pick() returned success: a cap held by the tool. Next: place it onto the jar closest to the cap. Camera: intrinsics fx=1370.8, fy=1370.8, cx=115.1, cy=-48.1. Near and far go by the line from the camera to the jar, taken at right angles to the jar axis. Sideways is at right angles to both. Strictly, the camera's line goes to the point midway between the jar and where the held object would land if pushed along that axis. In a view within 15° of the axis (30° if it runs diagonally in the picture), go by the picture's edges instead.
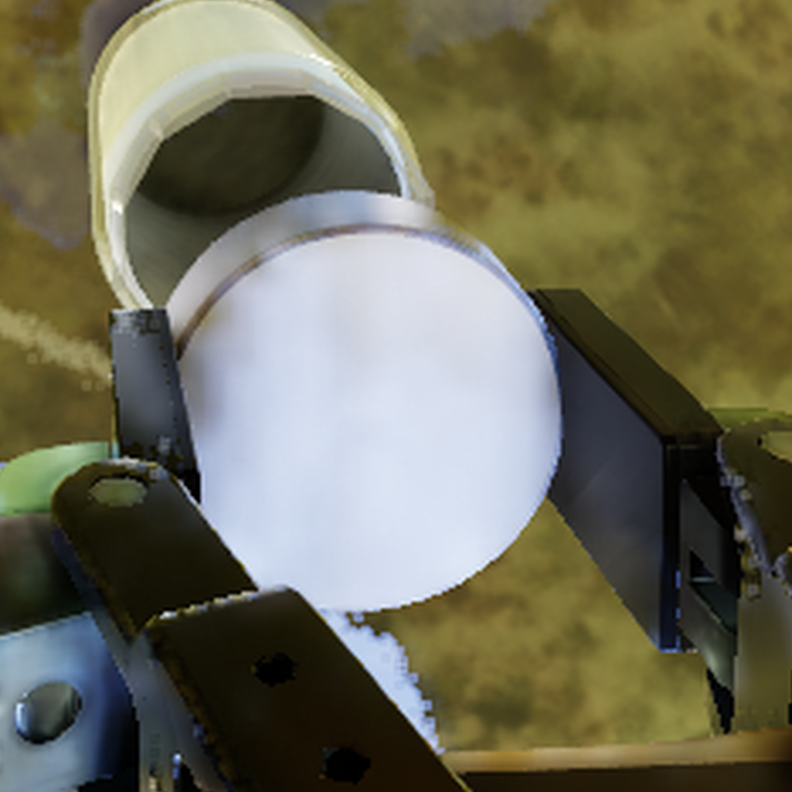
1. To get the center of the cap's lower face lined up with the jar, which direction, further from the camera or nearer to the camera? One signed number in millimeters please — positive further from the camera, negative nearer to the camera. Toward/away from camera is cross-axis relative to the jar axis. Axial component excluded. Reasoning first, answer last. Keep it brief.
Leading end at [342, 375], jar at [274, 243]
Gap along the axis ≈ 2.5 mm
Pushed straight on, it lands at [337, 366]
Its miss has a component of 138.9 px further from the camera
Scale that way ≈ 8.18 px/mm
Offset = 138.9 / 8.18 = 17.0 mm
=> -17.0
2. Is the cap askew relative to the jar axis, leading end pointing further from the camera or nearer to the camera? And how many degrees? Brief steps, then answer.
If it were straight, the cap would be seen about 25° from end-on
It's seen about 25° from end-on
Its rear end leans 25 - 25 = 0°
=> 0°
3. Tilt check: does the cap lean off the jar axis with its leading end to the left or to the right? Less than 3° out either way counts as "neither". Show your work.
Leading end at [342, 375]
10 mm back along its center line: [359, 411]
If it were straight, that would be at [360, 411]
The difference has a component of 0.7 px to the left
At about 9.13 px/mm, that's 0.7 / 9.13 = 0.1 mm
Its rear end leans asin(0.1 / 10) = 1° that way, so its leading end points to the right
=> neither
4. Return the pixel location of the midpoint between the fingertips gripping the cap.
[334, 370]
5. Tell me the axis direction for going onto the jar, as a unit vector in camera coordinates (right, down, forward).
[-0.04, -0.09, 0.99]
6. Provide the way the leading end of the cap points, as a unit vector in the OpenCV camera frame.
[-0.03, -0.09, 1.00]
